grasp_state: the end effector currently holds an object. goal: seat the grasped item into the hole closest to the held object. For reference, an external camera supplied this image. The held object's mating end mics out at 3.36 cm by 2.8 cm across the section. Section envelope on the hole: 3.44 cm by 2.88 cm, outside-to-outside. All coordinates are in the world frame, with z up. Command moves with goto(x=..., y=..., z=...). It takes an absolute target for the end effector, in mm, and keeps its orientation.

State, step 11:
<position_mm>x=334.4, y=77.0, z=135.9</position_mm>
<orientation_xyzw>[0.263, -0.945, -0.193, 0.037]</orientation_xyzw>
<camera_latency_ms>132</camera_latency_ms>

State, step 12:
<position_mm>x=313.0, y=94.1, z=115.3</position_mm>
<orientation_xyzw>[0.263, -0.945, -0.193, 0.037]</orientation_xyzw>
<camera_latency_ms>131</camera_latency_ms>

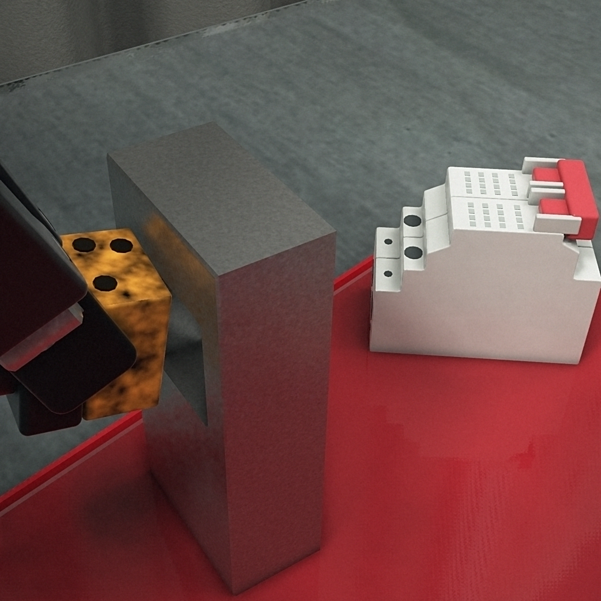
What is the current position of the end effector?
x=313.0, y=94.1, z=115.3
